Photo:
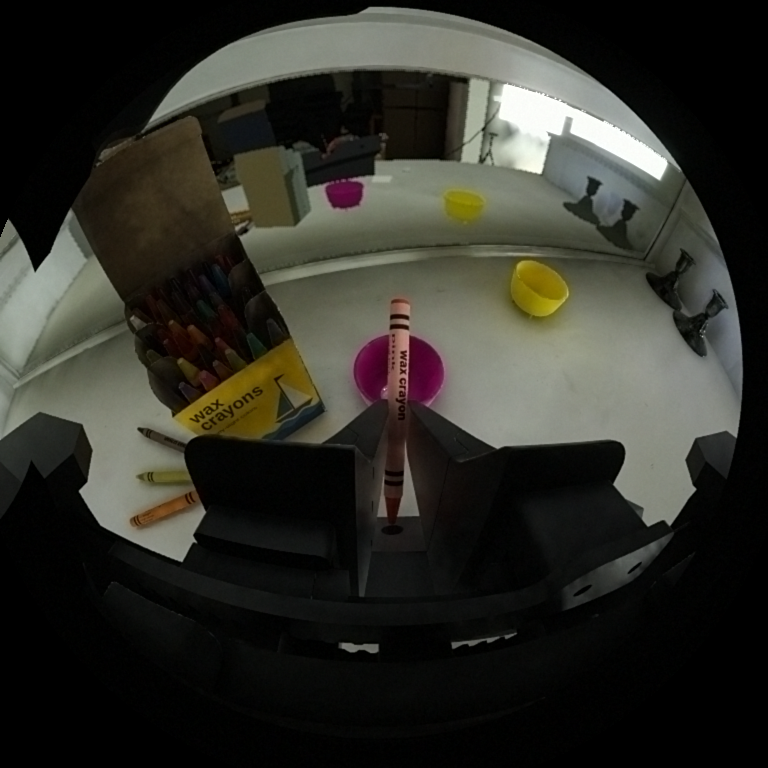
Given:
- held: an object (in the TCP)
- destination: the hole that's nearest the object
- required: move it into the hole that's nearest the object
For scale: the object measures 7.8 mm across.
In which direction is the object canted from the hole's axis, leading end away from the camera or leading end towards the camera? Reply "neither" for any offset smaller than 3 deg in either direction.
neither

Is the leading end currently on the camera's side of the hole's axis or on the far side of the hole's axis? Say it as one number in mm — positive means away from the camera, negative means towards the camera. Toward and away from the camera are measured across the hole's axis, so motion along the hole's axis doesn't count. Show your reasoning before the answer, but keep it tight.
Leading end at (391, 523), hole at (392, 529)
Gap along the axis ≈ 1.3 mm
Pushed straight in, it lands at (392, 525)
Its miss has a component of 4.0 px away from the camera
Scale that way ≈ 1.04 px/mm
Offset = 4.0 / 1.04 = 3.8 mm
Answer: +3.8

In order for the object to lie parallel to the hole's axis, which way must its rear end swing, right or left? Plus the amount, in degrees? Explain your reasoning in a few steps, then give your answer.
Leading end at (391, 523)
50 mm back along its center line: (396, 405)
If it were straight, that would be at (385, 405)
The difference has a component of 11.9 px right
At about 2.55 px/mm, that's 11.9 / 2.55 = 4.7 mm
Its rear end leans asin(4.7 / 50) = 5° that way, so its leading end points left
Answer: Left, 5 deg

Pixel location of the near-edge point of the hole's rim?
(392, 534)

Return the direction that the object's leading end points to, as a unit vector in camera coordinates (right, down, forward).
[-0.04, 1.00, -0.03]

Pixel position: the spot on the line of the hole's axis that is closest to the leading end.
(392, 527)
